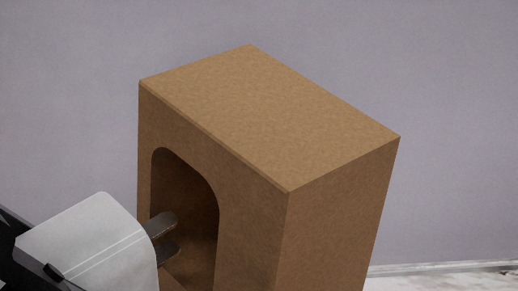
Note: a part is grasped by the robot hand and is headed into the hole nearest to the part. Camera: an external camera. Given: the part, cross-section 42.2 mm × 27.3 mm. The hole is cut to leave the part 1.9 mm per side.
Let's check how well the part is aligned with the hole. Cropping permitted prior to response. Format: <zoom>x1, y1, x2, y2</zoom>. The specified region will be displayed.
<zoom>50, 61, 280, 291</zoom>
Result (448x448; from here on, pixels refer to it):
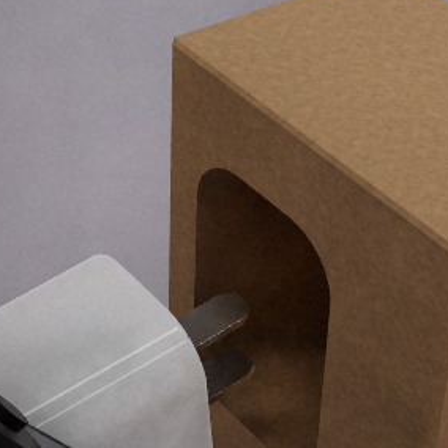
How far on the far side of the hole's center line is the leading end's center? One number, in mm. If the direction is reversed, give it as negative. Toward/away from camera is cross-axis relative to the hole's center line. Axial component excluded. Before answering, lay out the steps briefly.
Leading end at (245, 330), hole at (256, 321)
Gap along the axis ≈ 1.2 mm
Pushed straight in, it lands at (252, 327)
Its miss has a component of 6.6 px further from the camera
Scale that way ≈ 3.24 px/mm
Offset = 6.6 / 3.24 = 2.0 mm
Answer: 2.0
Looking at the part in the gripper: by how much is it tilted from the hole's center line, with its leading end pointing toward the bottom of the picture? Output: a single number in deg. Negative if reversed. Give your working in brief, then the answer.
Leading end at (245, 330)
30 mm back along its center line: (74, 435)
If it were straight, that would be at (71, 415)
The difference has a component of 20.1 px toward the bottom of the picture
At about 7.22 px/mm, that's 20.1 / 7.22 = 2.8 mm
Its rear end leans asin(2.8 / 30) = 5° that way, so its leading end points toward the top of the picture
Answer: -5
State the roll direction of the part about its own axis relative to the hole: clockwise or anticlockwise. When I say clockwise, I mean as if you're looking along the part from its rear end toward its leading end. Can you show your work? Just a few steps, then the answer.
Across its leading end, its midline runs from (235, 320) to (256, 340)
Matched to the hole, that would run from (235, 321) to (256, 340)
So it's rolled about 2° clockwise
Answer: clockwise
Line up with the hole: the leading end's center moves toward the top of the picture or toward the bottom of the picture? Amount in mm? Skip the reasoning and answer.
0.6 mm up
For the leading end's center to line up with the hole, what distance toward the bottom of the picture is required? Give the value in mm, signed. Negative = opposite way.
-0.6
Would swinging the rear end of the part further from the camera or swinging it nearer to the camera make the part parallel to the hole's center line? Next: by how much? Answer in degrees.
6 degrees nearer
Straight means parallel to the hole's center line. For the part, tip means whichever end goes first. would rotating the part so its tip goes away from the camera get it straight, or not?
yes
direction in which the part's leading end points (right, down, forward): [0.74, -0.43, 0.51]
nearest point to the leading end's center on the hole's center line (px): (250, 324)
